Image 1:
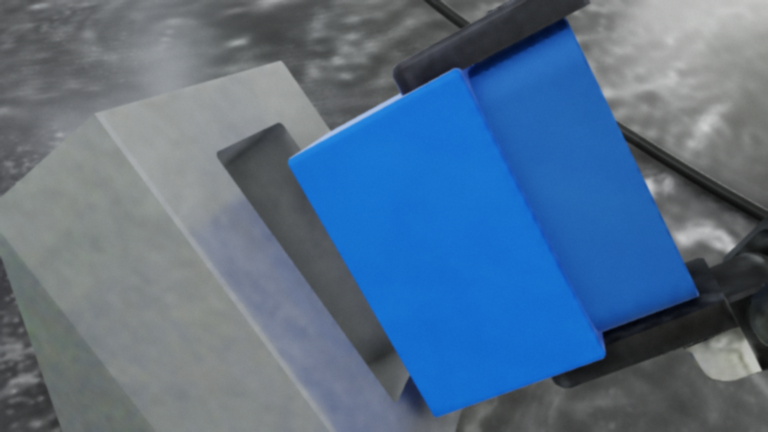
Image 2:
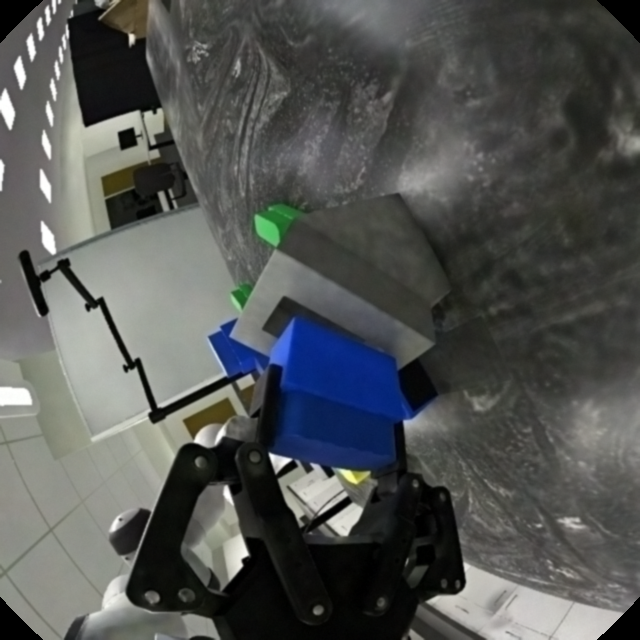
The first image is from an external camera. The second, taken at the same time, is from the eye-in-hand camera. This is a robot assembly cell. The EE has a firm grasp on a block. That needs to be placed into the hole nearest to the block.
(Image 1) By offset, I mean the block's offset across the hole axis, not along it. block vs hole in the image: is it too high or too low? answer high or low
low
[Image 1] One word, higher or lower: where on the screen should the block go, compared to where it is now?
higher
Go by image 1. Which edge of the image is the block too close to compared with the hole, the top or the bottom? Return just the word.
bottom
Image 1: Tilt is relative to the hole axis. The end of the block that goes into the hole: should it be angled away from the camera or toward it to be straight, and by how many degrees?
Away from the camera, 5°
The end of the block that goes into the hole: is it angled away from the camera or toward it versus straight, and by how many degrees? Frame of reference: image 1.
Toward the camera, 5°
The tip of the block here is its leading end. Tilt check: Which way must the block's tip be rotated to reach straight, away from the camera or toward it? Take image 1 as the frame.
The tip must be rotated 5° away from the camera.
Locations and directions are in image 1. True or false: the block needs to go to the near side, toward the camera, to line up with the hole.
True
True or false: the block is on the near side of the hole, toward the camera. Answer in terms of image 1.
False
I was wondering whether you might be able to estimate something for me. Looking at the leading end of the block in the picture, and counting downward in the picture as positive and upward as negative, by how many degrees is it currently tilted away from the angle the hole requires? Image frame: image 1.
-6°
